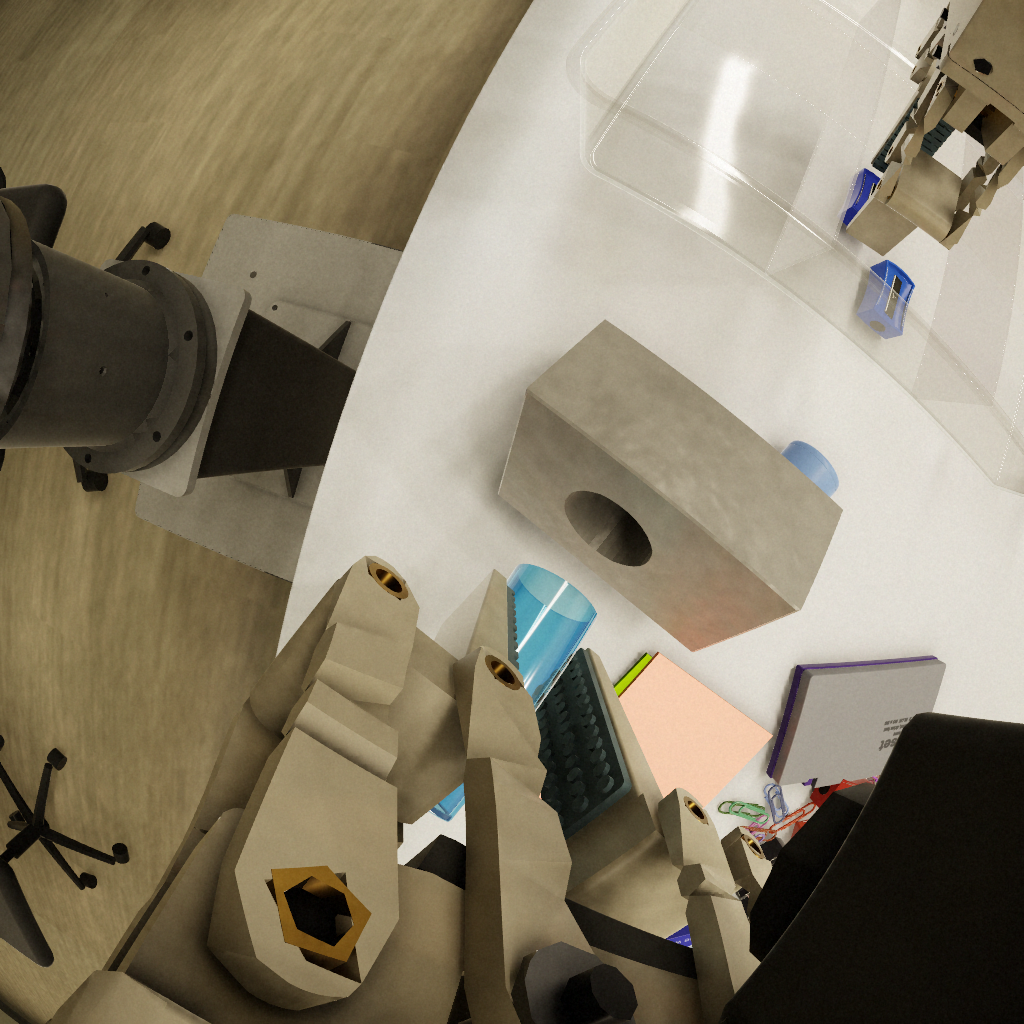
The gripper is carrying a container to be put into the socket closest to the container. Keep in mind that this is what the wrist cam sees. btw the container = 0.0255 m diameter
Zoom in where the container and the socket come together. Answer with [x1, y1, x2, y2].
[440, 400, 690, 650]
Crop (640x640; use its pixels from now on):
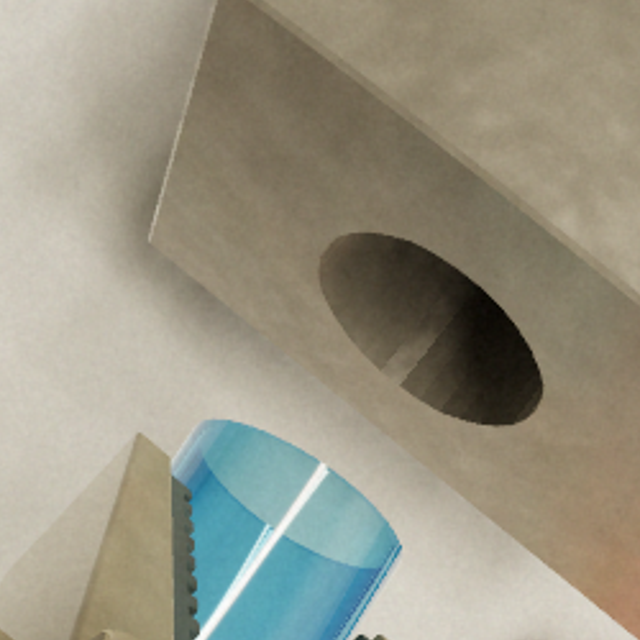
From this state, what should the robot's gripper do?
Swing the container's back end 5 degrees left, pivoting on its leading end. Shift the container 4.0 mm closer to the camera. Then slide it straight in.
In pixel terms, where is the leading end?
(294, 499)
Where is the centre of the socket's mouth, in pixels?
(427, 333)
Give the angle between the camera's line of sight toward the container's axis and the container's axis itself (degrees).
70 degrees
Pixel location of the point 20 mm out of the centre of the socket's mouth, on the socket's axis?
(317, 469)
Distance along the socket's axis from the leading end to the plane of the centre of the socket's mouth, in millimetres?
22.6 mm
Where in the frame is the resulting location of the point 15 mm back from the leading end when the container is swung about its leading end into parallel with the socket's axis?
(204, 608)
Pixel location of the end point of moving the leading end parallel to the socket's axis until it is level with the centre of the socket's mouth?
(417, 347)
